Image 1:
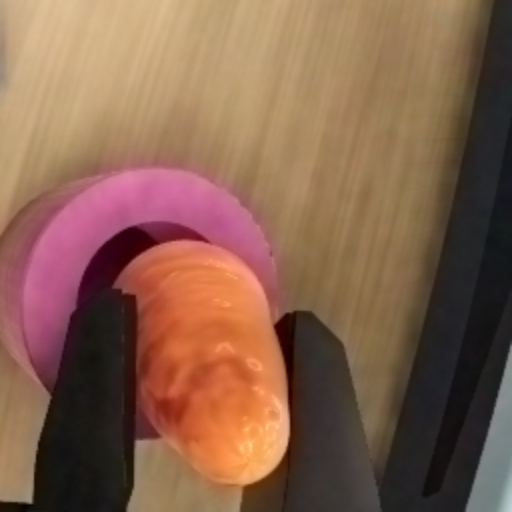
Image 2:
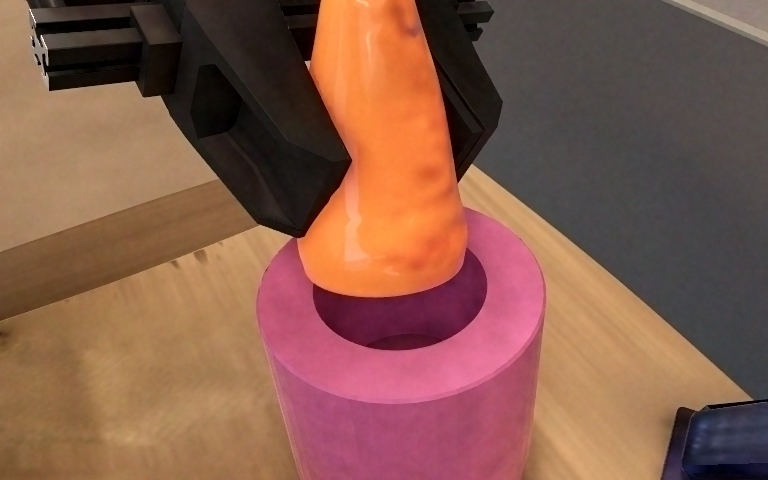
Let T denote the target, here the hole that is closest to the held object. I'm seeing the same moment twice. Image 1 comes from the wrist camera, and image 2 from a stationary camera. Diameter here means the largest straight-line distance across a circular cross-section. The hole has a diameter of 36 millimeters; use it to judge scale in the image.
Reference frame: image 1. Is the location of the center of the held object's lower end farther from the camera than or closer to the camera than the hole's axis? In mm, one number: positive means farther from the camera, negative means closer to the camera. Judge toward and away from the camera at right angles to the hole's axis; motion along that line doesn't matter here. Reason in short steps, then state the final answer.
Image 1: leading end at x=181, y=312, hole at x=158, y=305
Image 2: leading end at x=384, y=267, hole at x=399, y=283
Let g be the gap along the axis, d the offset away from image 1's camera, and s the offset downward in image 1
s ≈ -0.1 mm
In image 1 it looks 5.0 mm out along the axis: 0.37 g + 0.93 d = 5.0
In image 2 it looks 3.4 mm out along the axis: 0.72 g - 0.27 d + 0.64 s = 3.4
Solving: g = 5.9 mm, d = 3.0 mm
Answer: 3.0
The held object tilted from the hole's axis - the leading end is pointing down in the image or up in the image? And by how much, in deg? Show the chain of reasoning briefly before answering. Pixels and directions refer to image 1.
Leading end at x=181, y=312
50 mm back along its center line: x=235, y=431
If it were straight, that would be at x=312, y=350
The difference has a component of 99.6 px down in the image
At about 6.81 px/mm, that's 99.6 / 6.81 = 14.6 mm
Its tail end leans asin(14.6 / 50) = 17° that way, so its leading end points up in the image
Answer: up, 17°
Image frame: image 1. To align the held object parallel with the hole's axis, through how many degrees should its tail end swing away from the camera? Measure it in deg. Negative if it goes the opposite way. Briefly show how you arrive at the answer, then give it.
Leading end at x=181, y=312
50 mm back along its center line: x=235, y=431
If it were straight, that would be at x=312, y=350
The difference has a component of 41.0 px closer to the camera
At about 5.81 px/mm, that's 41.0 / 5.81 = 7.1 mm
Its tail end leans asin(7.1 / 50) = 8° that way, so its leading end points farther from the camera
Answer: 8
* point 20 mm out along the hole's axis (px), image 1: x=195, y=316
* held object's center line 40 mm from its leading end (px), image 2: x=371, y=62
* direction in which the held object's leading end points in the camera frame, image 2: [0.06, 0.93, 0.36]
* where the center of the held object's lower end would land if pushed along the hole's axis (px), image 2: x=386, y=289
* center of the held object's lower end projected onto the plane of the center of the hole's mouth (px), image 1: x=171, y=308
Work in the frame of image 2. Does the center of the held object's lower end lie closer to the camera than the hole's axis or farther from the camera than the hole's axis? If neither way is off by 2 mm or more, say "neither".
neither
